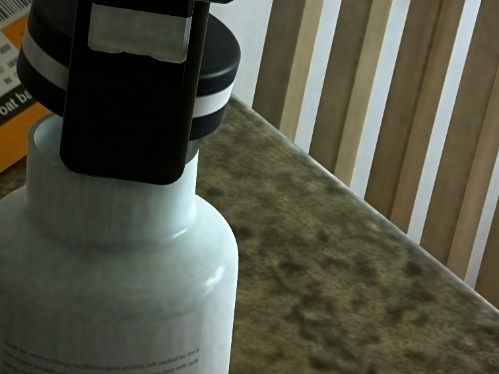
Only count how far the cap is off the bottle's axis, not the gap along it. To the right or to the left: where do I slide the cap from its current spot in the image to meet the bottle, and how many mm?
To the left, 1 mm
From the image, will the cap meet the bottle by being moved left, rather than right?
Yes
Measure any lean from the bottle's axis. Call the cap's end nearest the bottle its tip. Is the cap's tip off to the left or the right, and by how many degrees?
The left, 11°
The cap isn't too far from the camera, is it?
Yes, it is.
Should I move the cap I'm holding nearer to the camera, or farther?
I should move it nearer.
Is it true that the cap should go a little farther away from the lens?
No
